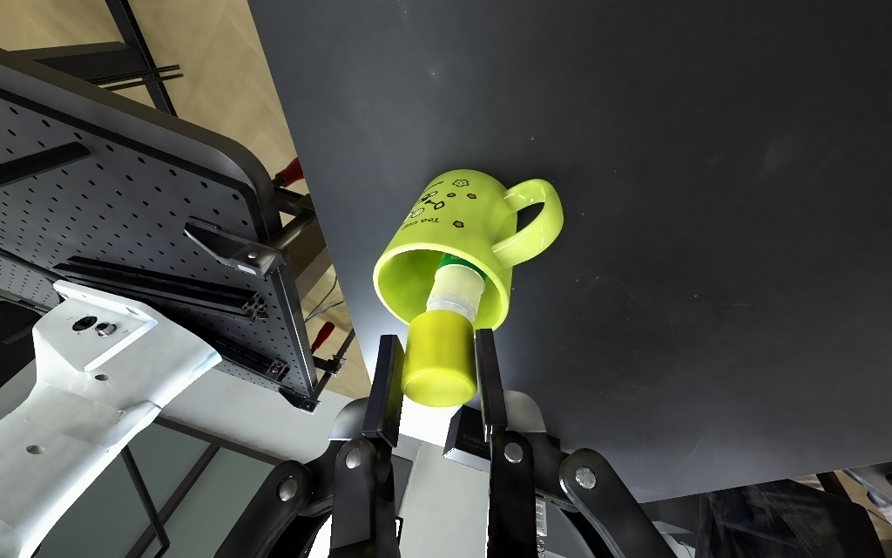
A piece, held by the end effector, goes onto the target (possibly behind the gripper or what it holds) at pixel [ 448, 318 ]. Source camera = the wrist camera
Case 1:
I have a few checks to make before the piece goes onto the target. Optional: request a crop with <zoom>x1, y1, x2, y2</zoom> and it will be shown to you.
<zoom>340, 250, 530, 440</zoom>
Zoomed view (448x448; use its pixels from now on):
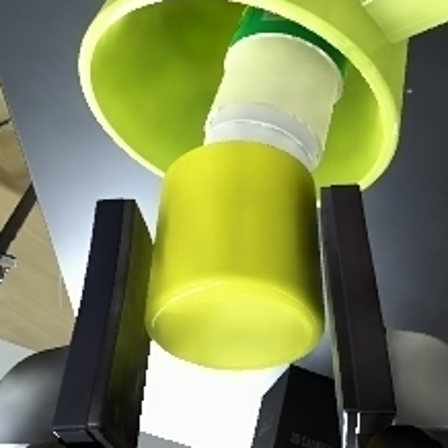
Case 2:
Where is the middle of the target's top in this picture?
(257, 160)
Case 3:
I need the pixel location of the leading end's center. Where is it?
(238, 192)
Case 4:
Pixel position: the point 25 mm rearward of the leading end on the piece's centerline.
(235, 309)
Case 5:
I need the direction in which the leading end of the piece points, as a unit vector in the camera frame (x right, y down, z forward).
[0.01, -0.65, 0.76]
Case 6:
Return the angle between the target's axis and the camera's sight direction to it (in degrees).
55 degrees
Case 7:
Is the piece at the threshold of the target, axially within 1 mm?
No
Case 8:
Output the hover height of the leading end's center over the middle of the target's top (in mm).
12.2 mm
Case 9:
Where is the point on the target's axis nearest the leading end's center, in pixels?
(243, 206)
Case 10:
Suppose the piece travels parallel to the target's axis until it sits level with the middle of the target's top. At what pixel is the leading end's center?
(253, 145)
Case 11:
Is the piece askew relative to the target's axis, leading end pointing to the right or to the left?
Left
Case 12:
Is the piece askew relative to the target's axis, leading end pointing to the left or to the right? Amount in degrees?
Left, 13 degrees
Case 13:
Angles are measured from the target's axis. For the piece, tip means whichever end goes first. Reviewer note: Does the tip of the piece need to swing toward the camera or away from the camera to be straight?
The tip needs to swing 7° toward the camera.
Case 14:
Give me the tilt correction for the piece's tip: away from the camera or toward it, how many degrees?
Toward the camera, 7°
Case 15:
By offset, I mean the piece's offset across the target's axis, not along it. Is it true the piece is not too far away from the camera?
Yes
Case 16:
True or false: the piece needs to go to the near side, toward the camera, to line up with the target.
False
